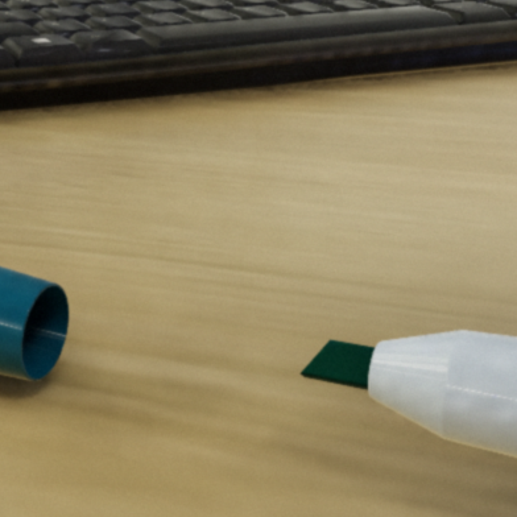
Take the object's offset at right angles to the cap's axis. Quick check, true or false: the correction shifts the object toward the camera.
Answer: False
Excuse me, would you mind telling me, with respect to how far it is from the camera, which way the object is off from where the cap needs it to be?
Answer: Too near the camera
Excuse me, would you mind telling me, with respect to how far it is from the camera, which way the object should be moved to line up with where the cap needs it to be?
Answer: Farther from the camera
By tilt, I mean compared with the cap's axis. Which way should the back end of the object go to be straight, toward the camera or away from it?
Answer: Away from the camera, by 2°.
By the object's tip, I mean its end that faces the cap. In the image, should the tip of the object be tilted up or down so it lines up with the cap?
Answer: up
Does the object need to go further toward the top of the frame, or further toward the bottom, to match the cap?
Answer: Further toward the bottom
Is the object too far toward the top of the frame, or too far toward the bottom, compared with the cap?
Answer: Too far toward the top
